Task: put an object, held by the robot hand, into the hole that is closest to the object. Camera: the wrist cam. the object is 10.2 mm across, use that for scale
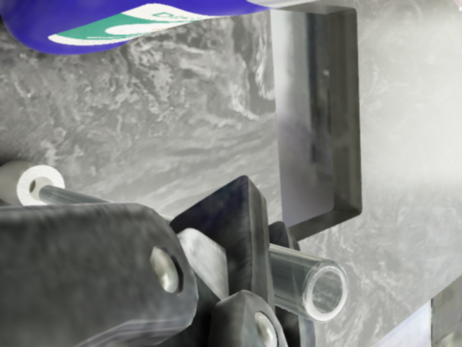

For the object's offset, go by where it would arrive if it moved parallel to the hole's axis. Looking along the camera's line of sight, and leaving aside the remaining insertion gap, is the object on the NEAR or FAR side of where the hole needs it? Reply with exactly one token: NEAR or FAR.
FAR
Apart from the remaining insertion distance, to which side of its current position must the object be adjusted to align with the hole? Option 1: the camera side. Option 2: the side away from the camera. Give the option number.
1
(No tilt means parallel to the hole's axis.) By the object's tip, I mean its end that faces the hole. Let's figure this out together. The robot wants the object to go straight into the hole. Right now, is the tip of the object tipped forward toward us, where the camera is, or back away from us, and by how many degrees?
Back away from us, 10.8 degrees.
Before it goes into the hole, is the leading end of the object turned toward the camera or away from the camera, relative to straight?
away
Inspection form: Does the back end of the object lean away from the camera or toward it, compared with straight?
The back end leans 10.8° toward the camera.
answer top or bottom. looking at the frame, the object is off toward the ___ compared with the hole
bottom
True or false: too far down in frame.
True
